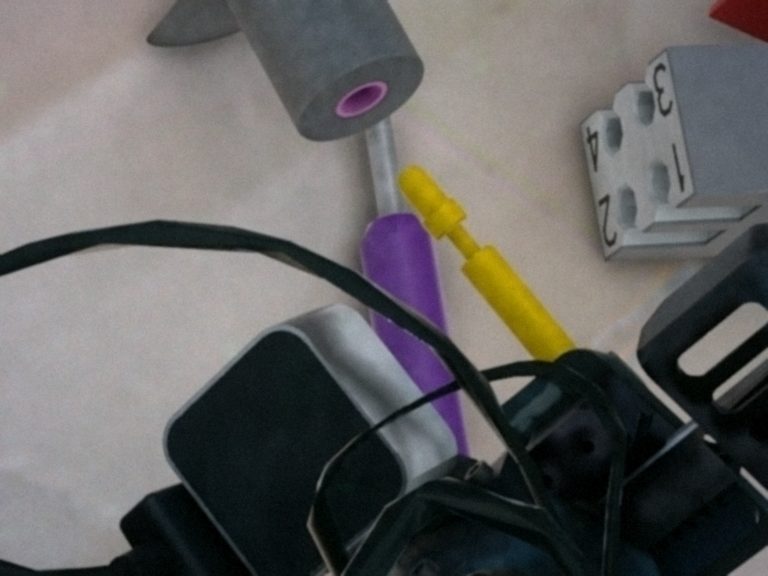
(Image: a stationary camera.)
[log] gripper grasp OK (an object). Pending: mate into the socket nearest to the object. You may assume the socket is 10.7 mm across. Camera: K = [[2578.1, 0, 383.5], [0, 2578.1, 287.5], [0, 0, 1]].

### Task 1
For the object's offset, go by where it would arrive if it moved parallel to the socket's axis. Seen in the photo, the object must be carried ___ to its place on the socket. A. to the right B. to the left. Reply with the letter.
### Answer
B

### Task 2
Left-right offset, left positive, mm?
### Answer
-0.6 mm

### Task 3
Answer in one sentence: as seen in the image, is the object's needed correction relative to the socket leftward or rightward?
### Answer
Its needed correction is leftward.

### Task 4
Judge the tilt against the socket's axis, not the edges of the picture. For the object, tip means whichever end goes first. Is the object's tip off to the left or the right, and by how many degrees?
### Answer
The left, 10°

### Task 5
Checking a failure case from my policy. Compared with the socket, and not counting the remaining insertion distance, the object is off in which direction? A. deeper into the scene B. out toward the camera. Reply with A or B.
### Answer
A

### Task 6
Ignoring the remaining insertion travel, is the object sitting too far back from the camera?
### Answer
Yes.

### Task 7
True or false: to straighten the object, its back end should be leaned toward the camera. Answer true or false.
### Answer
true

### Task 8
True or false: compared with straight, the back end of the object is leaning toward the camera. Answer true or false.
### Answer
false
